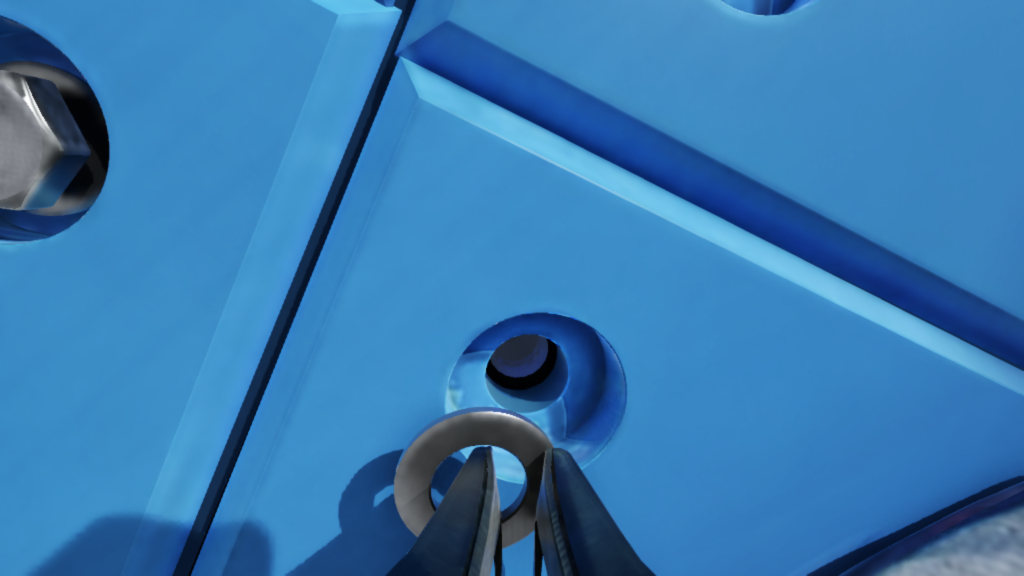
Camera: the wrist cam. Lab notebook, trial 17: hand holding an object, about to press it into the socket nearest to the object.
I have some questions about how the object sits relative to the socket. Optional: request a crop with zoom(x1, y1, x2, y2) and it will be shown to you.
zoom(270, 56, 790, 576)
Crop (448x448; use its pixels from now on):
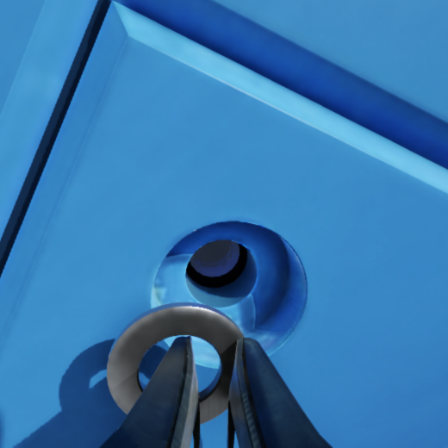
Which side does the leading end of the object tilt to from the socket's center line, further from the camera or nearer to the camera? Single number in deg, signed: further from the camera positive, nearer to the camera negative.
-5
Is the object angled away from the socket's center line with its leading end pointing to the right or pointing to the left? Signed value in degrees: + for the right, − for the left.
-1
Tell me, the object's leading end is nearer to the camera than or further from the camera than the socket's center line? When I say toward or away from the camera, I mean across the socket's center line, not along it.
further
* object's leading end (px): x=179, y=364
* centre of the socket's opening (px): x=231, y=296
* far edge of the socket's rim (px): x=245, y=365
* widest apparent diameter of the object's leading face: 142 px
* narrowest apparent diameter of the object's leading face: 119 px
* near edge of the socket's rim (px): x=214, y=222
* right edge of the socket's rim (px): x=307, y=278
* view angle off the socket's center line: 26°
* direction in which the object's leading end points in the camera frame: [-0.15, -0.29, 0.95]
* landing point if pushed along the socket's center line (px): x=175, y=320
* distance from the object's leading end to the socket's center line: 15.4 mm
